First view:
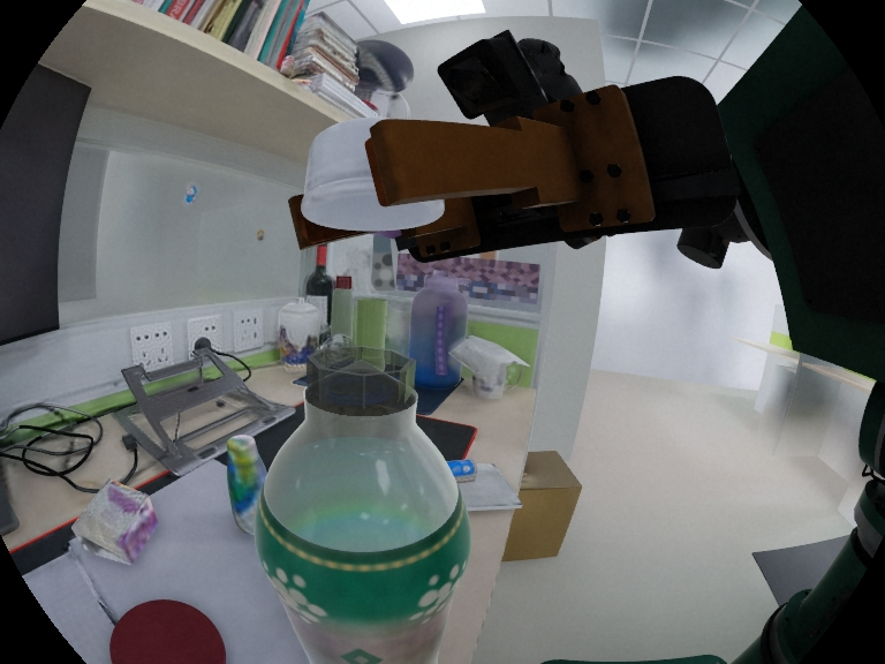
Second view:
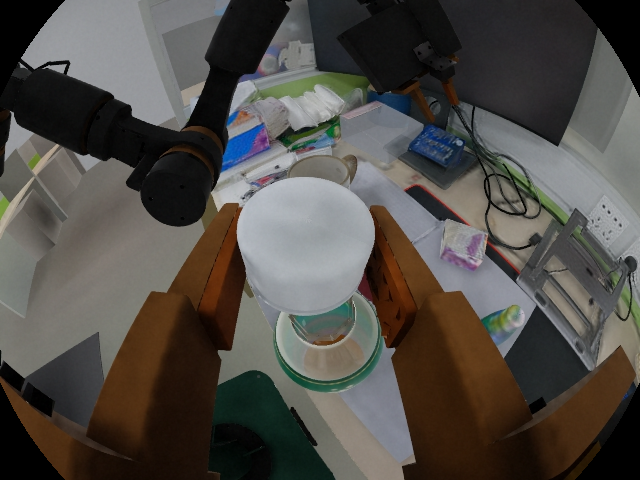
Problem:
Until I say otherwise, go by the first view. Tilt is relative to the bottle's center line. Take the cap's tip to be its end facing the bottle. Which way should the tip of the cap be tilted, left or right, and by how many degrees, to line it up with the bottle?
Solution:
Left, 4 degrees

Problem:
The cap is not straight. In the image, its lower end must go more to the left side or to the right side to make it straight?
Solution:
left

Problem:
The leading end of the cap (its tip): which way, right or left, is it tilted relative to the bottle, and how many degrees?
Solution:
Right, 4°

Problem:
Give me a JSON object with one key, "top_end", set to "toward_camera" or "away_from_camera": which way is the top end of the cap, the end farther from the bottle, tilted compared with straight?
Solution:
{"top_end": "away_from_camera"}

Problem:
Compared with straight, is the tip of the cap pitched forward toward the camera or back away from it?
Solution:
The tip is pitched forward toward the camera.

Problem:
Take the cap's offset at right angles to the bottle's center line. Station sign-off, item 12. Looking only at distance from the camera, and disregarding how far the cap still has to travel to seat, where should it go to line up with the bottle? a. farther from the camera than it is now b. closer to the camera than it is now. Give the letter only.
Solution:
a

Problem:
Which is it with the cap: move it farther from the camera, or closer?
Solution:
Move it farther from the camera, 1.7 mm.

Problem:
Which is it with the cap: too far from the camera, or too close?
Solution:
Too close to the camera, 1.7 mm.
